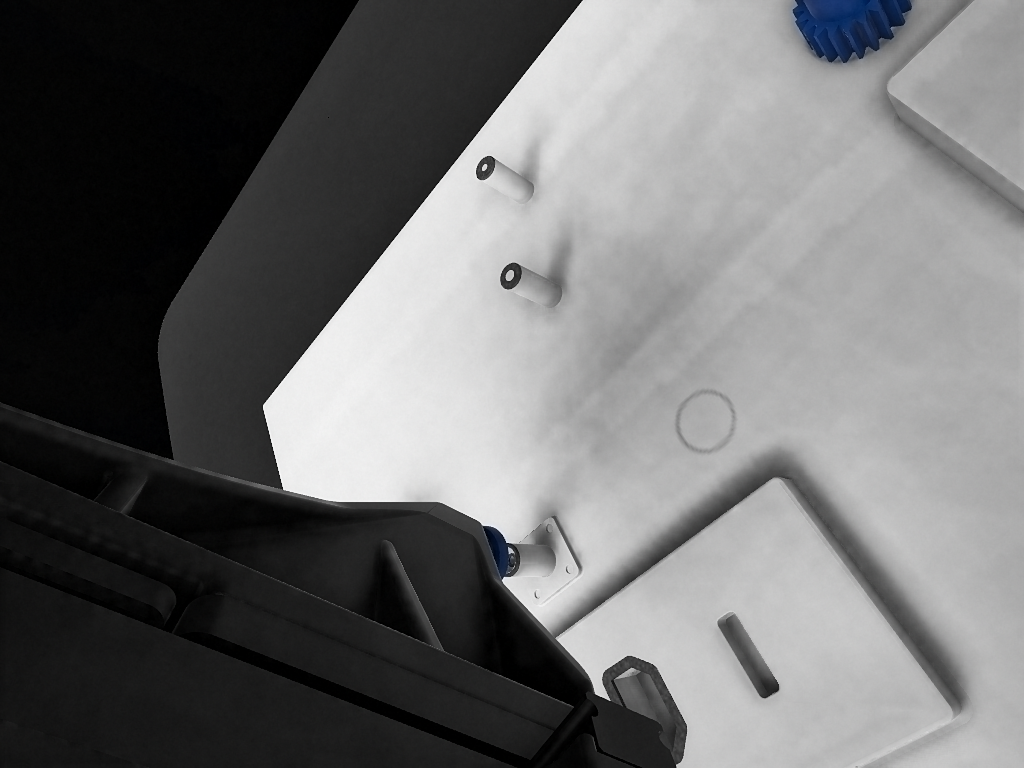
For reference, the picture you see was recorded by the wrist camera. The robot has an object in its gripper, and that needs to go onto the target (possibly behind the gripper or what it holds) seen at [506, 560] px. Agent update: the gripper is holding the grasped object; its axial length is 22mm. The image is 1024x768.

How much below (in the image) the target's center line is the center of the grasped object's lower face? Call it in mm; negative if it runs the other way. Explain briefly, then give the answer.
Leading end at [487, 557], target at [506, 560]
Gap along the axis ≈ 11.9 mm
Pushed straight on, it lands at [519, 558]
Its miss has a component of 1.8 px up in the image
Scale that way ≈ 4.13 px/mm
Offset = 1.8 / 4.13 = 0.4 mm
Answer: -0.4
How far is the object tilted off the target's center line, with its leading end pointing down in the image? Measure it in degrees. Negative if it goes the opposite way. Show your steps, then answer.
Leading end at [487, 557]
10 mm back along its center line: [456, 556]
If it were straight, that would be at [456, 557]
The difference has a component of 0.6 px up in the image
At about 4.6 px/mm, that's 0.6 / 4.6 = 0.1 mm
Its back end leans asin(0.1 / 10) = 1° that way, so its leading end points down in the image
Answer: +1
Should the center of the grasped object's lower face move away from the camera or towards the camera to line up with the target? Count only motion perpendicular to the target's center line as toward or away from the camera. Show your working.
Leading end at [487, 557], target at [506, 560]
Gap along the axis ≈ 11.9 mm
Pushed straight on, it lands at [519, 558]
Its miss has a component of 13.8 px towards the camera
Scale that way ≈ 3.03 px/mm
Offset = 13.8 / 3.03 = 4.6 mm
Answer: Away
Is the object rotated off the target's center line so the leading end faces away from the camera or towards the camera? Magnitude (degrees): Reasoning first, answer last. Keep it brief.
If it were straight, the object would be seen about 43° from end-on
It's seen about 43° from end-on
Its back end leans 43 - 43 = 0°
Answer: 0°
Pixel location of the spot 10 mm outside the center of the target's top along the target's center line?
[478, 559]
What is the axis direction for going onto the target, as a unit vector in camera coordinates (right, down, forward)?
[0.66, 0.20, 0.73]
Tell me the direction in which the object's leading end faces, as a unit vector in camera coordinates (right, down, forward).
[0.66, 0.21, 0.72]
